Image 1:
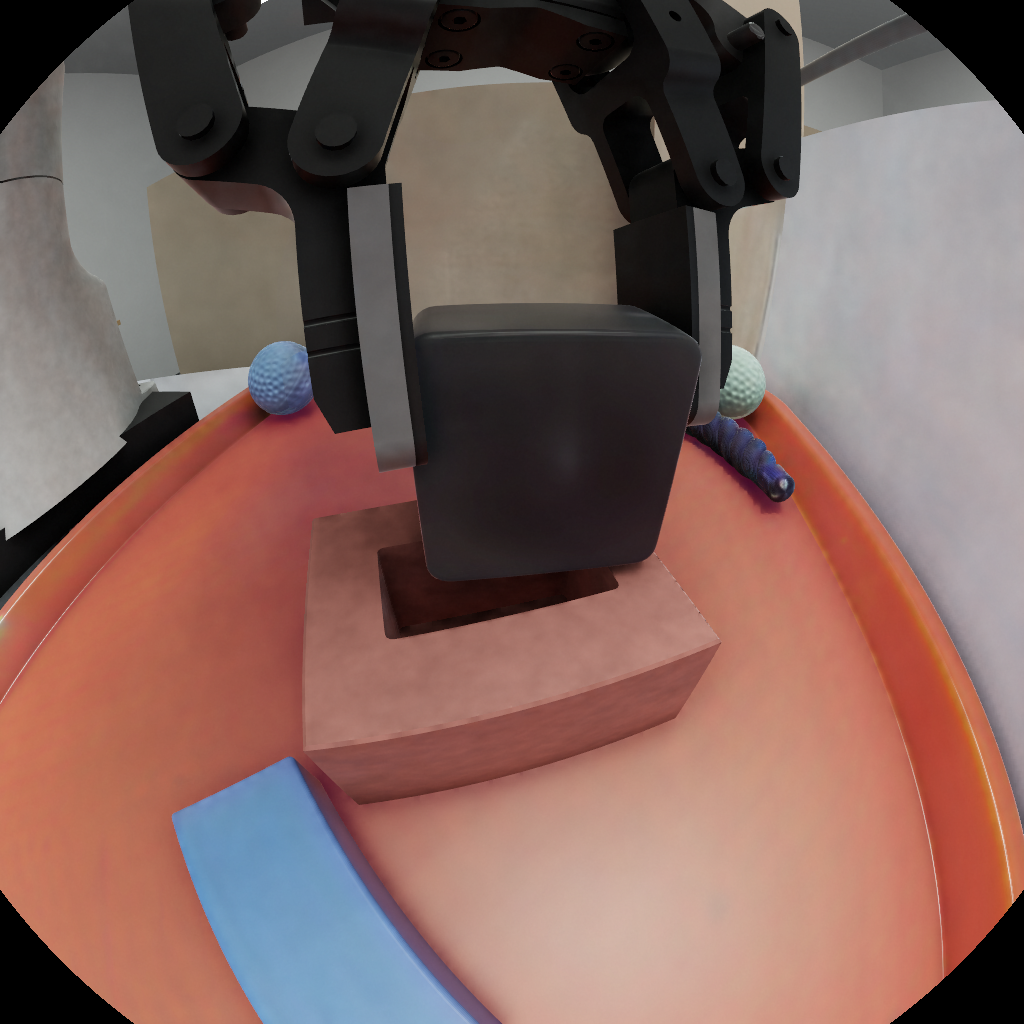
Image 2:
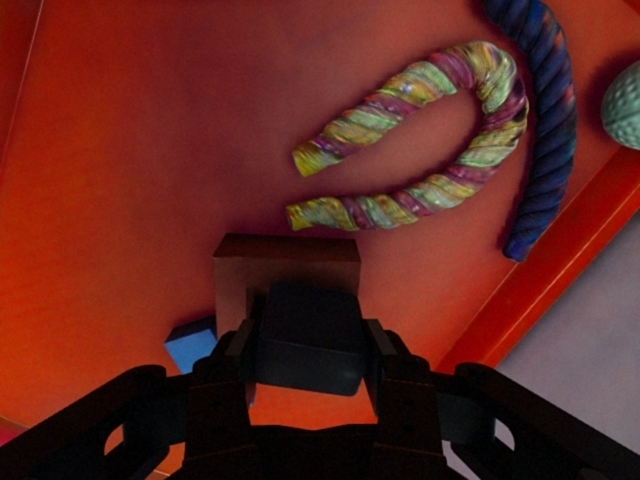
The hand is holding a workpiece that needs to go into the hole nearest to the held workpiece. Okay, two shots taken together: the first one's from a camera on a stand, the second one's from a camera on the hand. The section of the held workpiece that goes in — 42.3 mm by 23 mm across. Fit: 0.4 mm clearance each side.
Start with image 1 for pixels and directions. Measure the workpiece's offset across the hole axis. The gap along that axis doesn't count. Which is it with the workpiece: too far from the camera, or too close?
Too far from the camera, 7.1 mm.

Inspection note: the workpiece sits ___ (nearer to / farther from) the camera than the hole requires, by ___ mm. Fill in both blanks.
Farther from, 7.1 mm

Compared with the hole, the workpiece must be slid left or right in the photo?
Left

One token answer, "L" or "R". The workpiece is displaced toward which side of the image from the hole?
R

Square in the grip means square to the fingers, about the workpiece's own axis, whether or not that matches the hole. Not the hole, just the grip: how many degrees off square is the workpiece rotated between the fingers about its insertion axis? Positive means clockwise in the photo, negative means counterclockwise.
11°

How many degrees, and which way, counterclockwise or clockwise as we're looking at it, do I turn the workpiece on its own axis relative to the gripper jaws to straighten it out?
11 degrees counterclockwise

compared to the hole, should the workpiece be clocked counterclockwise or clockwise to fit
counterclockwise

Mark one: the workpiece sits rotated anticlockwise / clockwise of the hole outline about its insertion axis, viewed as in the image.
clockwise
